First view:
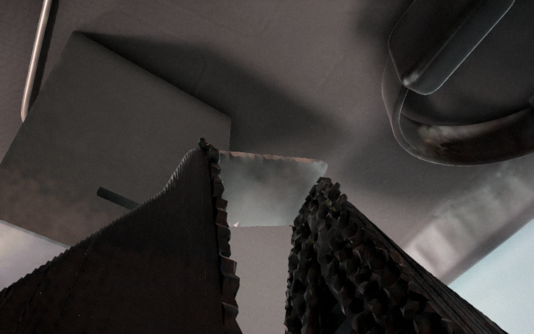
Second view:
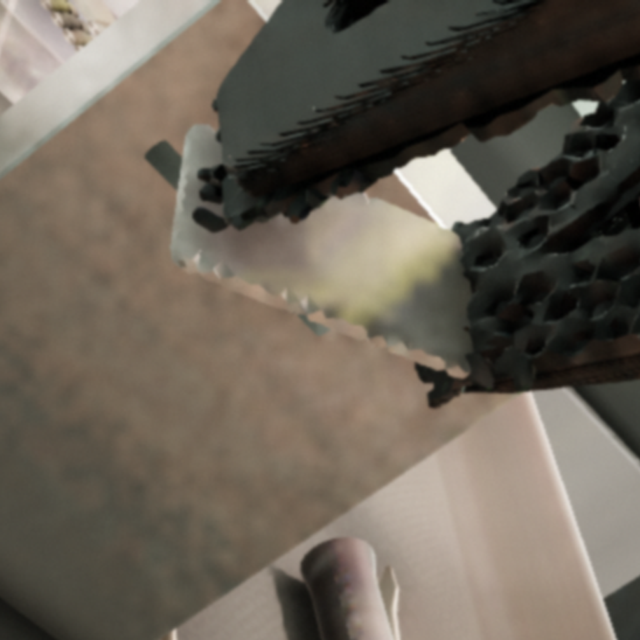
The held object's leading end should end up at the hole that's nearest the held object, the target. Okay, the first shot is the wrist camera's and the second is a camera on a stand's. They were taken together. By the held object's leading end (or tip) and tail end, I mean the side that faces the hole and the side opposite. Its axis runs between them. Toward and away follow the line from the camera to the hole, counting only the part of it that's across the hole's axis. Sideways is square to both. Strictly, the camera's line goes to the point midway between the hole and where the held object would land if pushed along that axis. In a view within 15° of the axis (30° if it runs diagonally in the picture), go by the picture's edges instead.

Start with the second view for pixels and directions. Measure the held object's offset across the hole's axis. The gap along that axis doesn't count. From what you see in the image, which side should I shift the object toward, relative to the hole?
The left
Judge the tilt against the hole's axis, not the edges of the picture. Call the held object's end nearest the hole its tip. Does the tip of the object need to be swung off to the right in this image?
Yes.
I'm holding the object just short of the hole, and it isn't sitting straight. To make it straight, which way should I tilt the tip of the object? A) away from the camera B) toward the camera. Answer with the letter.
A
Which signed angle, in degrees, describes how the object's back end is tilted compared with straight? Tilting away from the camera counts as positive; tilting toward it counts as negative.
+16°
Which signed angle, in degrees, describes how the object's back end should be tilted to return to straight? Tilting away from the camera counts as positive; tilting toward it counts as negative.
-16°
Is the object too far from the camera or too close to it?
Too close to the camera, by 22 mm.
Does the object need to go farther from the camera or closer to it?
Farther from the camera, by 22 mm.
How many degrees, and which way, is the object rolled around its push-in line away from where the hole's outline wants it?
22° counterclockwise.
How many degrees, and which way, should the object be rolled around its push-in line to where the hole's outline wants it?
22° clockwise.
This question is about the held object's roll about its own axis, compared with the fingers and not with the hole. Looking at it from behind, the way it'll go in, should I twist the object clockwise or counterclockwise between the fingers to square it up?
clockwise
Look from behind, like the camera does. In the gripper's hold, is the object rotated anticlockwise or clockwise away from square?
It's rotated anticlockwise by 25 degrees.
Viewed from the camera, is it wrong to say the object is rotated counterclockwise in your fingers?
No
